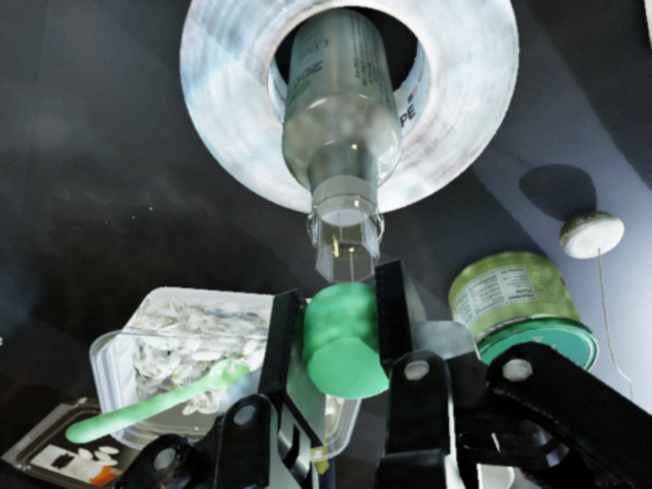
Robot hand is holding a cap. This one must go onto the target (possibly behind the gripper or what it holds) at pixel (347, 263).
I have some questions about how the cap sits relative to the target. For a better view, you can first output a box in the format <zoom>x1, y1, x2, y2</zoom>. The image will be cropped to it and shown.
<zoom>290, 180, 520, 410</zoom>
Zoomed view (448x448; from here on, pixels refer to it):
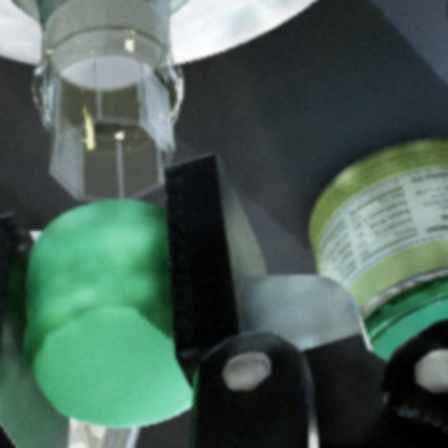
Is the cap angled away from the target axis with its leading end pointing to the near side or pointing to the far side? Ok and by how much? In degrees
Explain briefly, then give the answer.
If it were straight, the cap would be seen about 49° from end-on
It's seen about 44° from end-on
Its rear end leans 49 - 44 = 5° to the near side, so its leading end points to the far side
=> Far side, 5 degrees
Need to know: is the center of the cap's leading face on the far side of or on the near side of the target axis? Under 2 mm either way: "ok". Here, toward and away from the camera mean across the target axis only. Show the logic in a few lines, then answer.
Leading end at [117, 266], target at [111, 162]
Gap along the axis ≈ 24.9 mm
Pushed straight on, it lands at [112, 145]
Its miss has a component of 16.3 px to the near side
Scale that way ≈ 4.58 px/mm
Offset = 16.3 / 4.58 = 3.6 mm
=> Near side
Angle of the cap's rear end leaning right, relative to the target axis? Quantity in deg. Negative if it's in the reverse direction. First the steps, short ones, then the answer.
Leading end at [117, 266]
10 mm back along its center line: [120, 318]
If it were straight, that would be at [120, 323]
The difference has a component of 0.0 px right
At about 7.51 px/mm, that's 0.0 / 7.51 = 0.0 mm
Its rear end leans asin(0.0 / 10) = 0° that way
=> 0
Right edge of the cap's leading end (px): [207, 262]
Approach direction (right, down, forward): [0.00, -0.67, 0.74]
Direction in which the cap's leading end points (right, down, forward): [0.00, -0.59, 0.80]
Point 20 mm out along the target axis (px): [115, 257]
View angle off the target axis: 44 degrees
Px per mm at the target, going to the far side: 4.5
